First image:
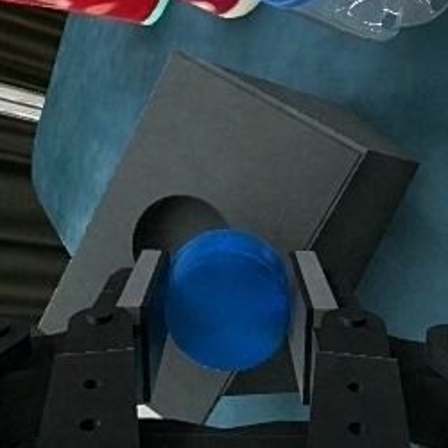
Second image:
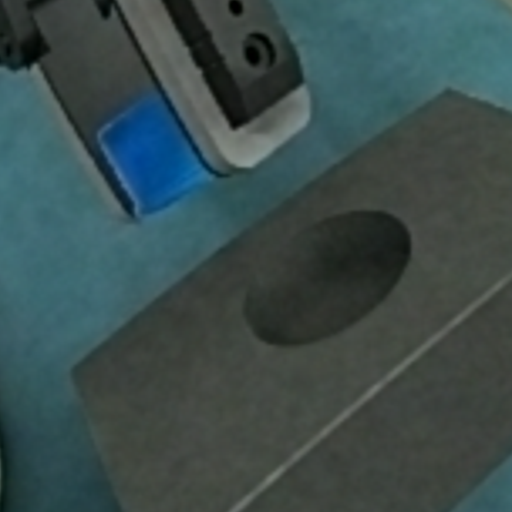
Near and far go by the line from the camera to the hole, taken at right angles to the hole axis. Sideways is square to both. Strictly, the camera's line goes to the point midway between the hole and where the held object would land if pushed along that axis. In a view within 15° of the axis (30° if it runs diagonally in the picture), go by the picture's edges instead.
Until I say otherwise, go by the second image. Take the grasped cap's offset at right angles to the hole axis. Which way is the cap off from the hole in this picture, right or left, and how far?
Left, 8 mm
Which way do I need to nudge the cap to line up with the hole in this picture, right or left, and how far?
Right, 8 mm
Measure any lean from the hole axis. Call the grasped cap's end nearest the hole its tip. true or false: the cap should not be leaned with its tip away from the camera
false
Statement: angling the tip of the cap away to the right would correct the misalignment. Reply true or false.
false
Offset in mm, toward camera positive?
-19 mm
